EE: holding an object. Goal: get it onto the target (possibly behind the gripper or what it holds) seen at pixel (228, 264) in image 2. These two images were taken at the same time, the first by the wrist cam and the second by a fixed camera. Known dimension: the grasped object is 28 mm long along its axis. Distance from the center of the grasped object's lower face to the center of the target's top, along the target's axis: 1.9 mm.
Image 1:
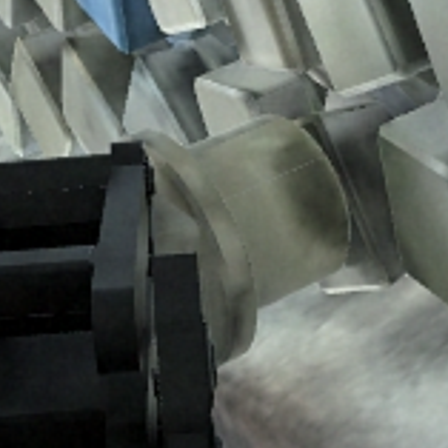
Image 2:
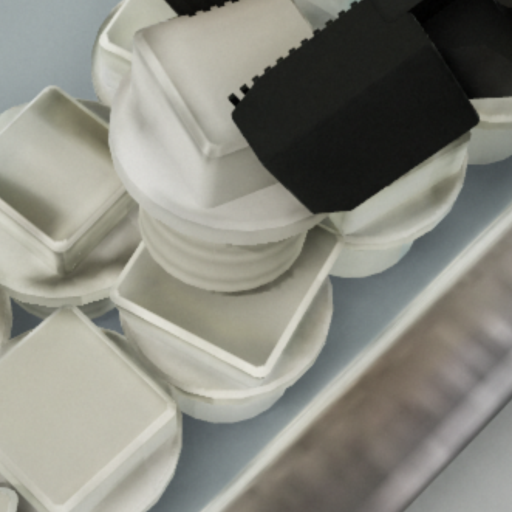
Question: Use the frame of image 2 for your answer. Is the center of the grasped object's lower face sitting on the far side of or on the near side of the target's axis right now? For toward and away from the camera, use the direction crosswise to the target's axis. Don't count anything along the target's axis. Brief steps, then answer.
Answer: Image 2: leading end at [222, 224], target at [228, 264]
Image 1: leading end at [302, 192], target at [316, 209]
Let g be the gap along the axis, d the offset away from image 2's camera, and s the offset to the right in image 2
s ≈ -0.9 mm
In image 2 it looks 4.5 mm out along the axis: 0.45 g + 0.9 d + 0.01 s = 4.5
In image 1 it looks 0.6 mm out along the axis: 0.94 g - 0.33 d - 0.13 s = 0.6
Solving: g = 1.9 mm, d = 4.0 mm
Answer: Far side
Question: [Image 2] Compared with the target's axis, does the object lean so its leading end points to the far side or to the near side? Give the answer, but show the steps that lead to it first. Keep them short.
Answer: Leading end at [222, 224]
20 mm back along its center line: [238, 115]
If it were straight, that would be at [225, 134]
The difference has a component of 20.1 px to the far side
At about 8.28 px/mm, that's 20.1 / 8.28 = 2.4 mm
Its back end leans asin(2.4 / 20) = 7° that way, so its leading end points to the near side
Answer: Near side
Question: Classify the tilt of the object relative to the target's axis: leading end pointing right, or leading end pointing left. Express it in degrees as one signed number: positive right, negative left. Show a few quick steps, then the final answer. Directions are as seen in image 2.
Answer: Leading end at [222, 224]
20 mm back along its center line: [238, 115]
If it were straight, that would be at [225, 134]
The difference has a component of 11.7 px right
At about 9.57 px/mm, that's 11.7 / 9.57 = 1.2 mm
Its back end leans asin(1.2 / 20) = 3° that way, so its leading end points left
Answer: -3
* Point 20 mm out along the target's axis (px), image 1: [162, 278]
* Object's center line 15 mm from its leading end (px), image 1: [192, 242]
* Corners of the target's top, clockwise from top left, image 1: [251, 134], [313, 113], [386, 291], [318, 297]
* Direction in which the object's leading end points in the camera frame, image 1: [0.82, -0.37, 0.44]
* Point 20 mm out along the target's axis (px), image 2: [232, 178]
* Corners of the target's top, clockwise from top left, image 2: [193, 156], [350, 233], [264, 379], [103, 295]
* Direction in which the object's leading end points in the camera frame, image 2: [-0.07, 0.49, 0.87]
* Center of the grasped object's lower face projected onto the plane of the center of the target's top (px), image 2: [221, 232]
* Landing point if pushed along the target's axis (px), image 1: [317, 185]
